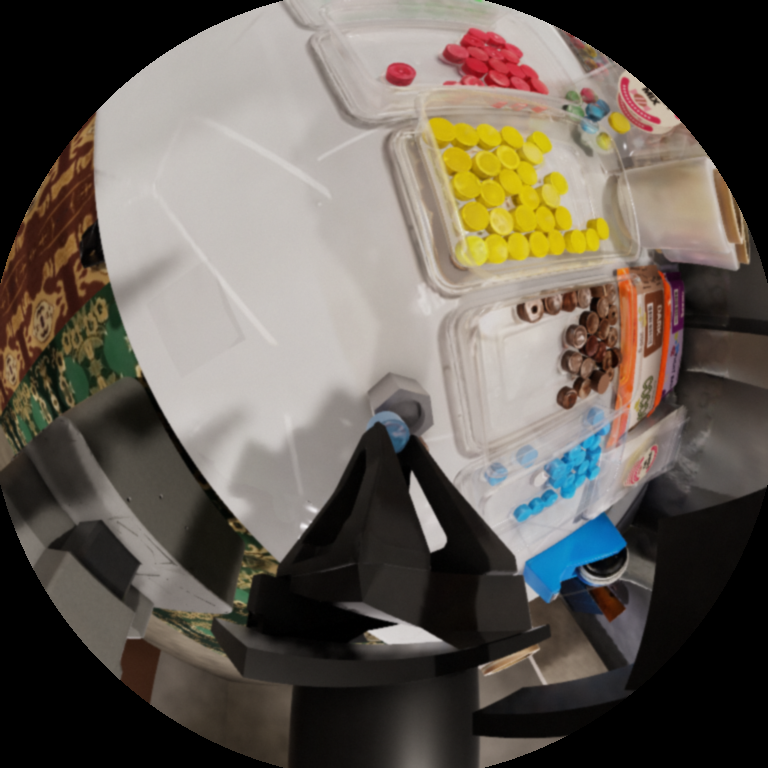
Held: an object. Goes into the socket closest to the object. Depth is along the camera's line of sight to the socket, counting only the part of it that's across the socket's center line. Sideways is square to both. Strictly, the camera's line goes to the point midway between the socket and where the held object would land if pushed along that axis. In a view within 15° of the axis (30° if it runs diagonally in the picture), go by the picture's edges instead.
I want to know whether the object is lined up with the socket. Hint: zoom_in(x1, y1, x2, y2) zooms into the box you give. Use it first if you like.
zoom_in(300, 320, 460, 480)
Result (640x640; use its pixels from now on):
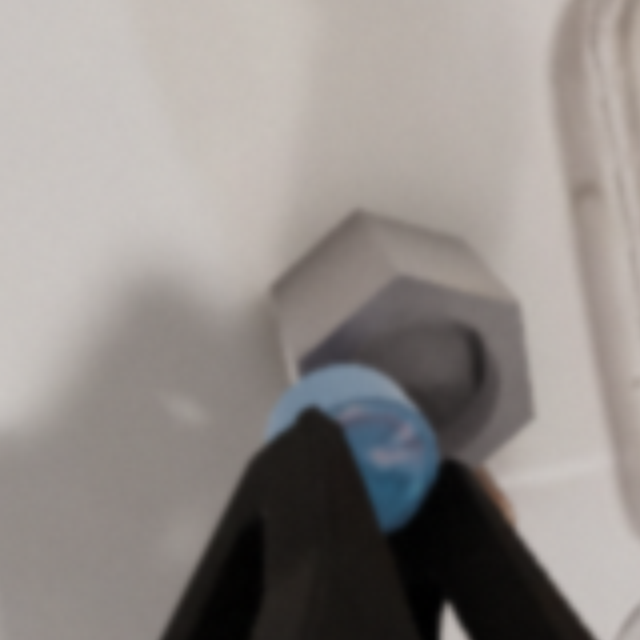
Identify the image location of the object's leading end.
(337, 432)
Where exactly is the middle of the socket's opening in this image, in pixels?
(420, 392)
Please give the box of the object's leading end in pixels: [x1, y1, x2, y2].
[264, 362, 409, 497]
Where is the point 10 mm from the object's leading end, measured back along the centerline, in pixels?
(358, 467)
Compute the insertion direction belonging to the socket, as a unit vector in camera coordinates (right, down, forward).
[-0.17, -0.32, 0.93]
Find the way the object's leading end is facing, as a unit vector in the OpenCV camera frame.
[-0.25, -0.28, 0.93]
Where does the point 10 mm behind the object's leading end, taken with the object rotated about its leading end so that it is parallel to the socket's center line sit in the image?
(352, 471)
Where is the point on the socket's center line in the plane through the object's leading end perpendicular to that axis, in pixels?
(439, 426)
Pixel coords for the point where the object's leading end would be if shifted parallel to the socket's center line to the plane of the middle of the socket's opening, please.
(324, 397)
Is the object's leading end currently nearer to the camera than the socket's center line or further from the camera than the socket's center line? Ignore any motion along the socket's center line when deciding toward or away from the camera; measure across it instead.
nearer
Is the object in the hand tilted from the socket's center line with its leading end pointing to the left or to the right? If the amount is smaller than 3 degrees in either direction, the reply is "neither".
left
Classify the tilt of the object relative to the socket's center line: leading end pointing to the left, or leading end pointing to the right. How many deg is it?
left, 5.1 degrees
